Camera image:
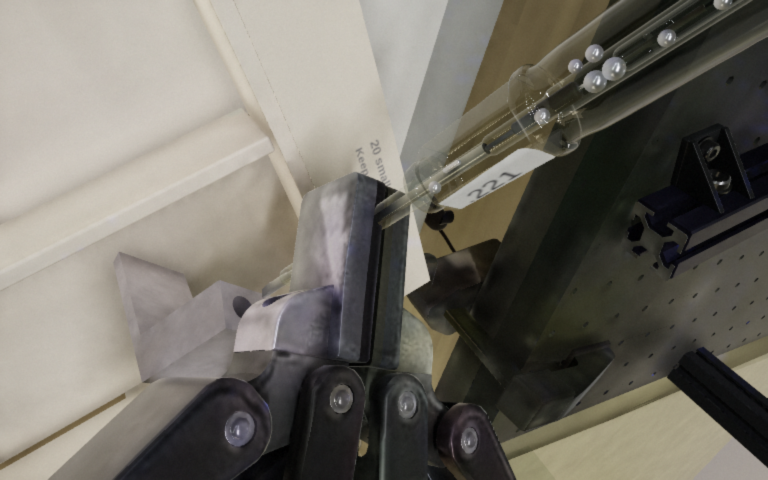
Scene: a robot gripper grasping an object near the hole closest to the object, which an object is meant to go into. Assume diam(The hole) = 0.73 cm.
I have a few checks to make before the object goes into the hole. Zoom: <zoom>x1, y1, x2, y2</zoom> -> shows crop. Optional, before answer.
<zoom>220, 250, 320, 350</zoom>
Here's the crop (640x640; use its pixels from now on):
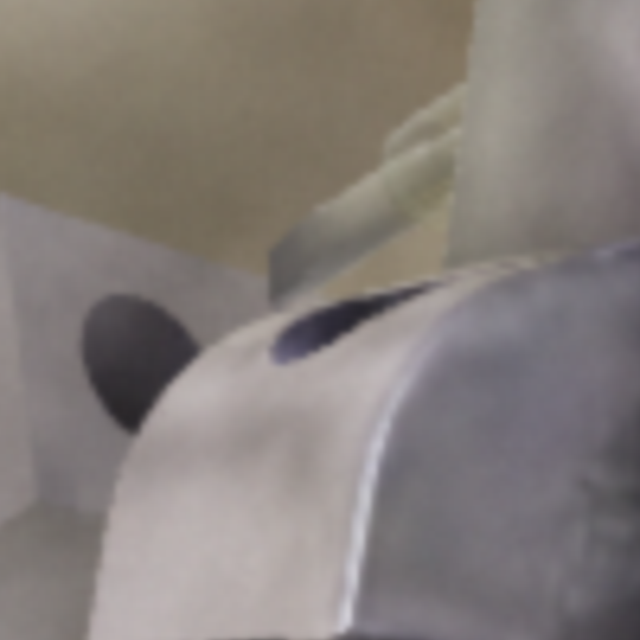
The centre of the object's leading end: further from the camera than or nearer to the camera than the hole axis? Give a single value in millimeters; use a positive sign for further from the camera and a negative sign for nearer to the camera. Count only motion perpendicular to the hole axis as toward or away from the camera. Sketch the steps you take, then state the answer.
Leading end at [273, 279], hole at [149, 372]
Gap along the axis ≈ 4.2 mm
Pushed straight in, it lands at [204, 324]
Its miss has a component of 72.4 px further from the camera
Scale that way ≈ 15.0 px/mm
Offset = 72.4 / 15.0 = 4.8 mm
Final answer: 4.8
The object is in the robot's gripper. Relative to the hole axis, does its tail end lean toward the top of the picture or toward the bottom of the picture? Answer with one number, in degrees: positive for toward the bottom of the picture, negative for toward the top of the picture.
0
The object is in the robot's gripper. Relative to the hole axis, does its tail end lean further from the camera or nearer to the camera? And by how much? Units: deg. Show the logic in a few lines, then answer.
If it were straight, the object would be seen about 54° from end-on
It's seen about 34° from end-on
Its tail end leans 54 - 34 = 20° nearer to the camera, so its leading end points further from the camera
Final answer: nearer, 20°
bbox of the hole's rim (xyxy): [80, 294, 215, 451]
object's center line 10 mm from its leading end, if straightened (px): [442, 168]
